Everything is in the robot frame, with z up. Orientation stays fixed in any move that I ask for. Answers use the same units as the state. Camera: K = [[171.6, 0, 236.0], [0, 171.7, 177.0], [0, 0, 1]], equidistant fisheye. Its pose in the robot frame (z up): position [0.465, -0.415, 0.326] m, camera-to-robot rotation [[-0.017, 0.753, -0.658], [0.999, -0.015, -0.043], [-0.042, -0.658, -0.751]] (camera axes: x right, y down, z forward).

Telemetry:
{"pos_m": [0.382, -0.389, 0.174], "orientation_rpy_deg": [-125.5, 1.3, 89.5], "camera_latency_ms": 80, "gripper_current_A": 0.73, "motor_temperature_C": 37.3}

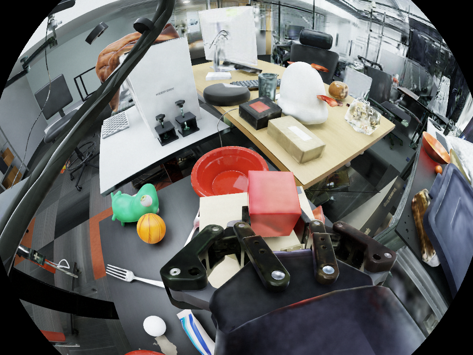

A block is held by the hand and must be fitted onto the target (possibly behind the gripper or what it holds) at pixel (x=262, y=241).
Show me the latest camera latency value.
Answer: 80 ms

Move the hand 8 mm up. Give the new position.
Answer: [0.382, -0.389, 0.182]
